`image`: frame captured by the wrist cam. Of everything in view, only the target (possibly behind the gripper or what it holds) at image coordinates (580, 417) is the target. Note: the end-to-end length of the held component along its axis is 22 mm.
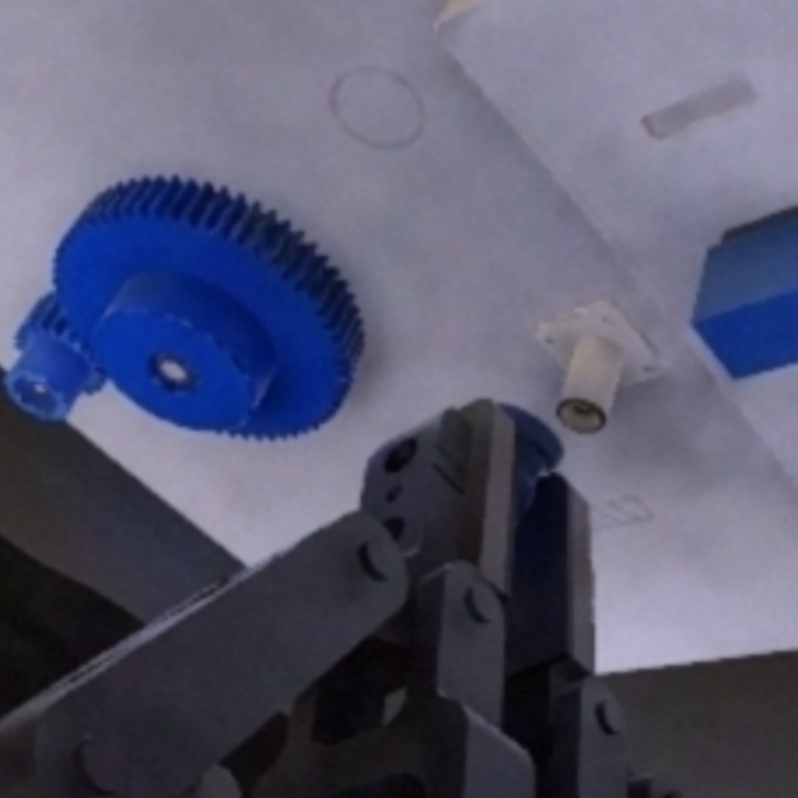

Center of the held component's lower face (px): x=527, y=428
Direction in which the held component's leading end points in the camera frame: [0.52, -0.81, 0.27]
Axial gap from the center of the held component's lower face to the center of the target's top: 5 mm
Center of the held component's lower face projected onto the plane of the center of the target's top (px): x=535, y=405
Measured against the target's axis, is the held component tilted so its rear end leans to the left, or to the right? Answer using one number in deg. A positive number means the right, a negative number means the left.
-14
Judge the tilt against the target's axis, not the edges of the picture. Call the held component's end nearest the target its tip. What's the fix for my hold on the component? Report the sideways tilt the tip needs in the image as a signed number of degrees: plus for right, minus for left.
-14°
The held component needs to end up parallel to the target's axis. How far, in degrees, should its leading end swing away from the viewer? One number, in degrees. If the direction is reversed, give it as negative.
+16
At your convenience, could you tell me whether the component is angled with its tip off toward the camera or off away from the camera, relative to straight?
Toward
